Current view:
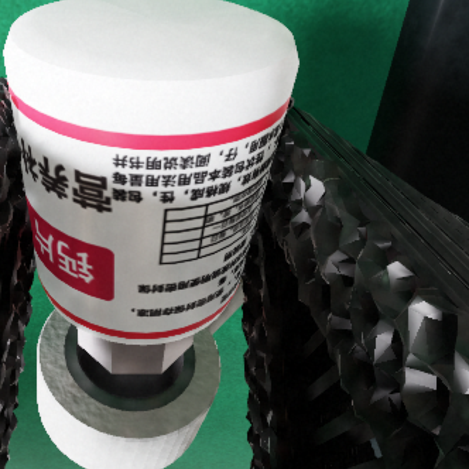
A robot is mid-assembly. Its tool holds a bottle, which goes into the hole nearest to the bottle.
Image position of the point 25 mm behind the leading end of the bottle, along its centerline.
(139,234)
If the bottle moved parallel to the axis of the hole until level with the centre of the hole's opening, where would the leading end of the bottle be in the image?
(126,364)
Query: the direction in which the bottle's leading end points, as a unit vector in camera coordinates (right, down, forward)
[-0.02, 0.75, 0.66]
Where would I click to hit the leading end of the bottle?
(134,325)
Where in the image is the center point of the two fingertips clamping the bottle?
(145,125)
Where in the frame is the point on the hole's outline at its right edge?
(183,361)
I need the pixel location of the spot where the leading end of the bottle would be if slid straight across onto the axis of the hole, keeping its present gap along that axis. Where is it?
(139,309)
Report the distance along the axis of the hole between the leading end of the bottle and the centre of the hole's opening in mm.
14.6 mm
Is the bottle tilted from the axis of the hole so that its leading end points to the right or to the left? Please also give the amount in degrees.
6° right
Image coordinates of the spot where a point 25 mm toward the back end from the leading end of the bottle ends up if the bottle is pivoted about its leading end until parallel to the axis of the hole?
(155,235)
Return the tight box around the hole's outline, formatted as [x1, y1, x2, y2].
[76, 306, 183, 399]
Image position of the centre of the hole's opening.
(130,348)
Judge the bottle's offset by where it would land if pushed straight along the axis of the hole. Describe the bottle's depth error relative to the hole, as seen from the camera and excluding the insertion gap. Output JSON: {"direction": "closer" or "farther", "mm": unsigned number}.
{"direction": "closer", "mm": 4.6}
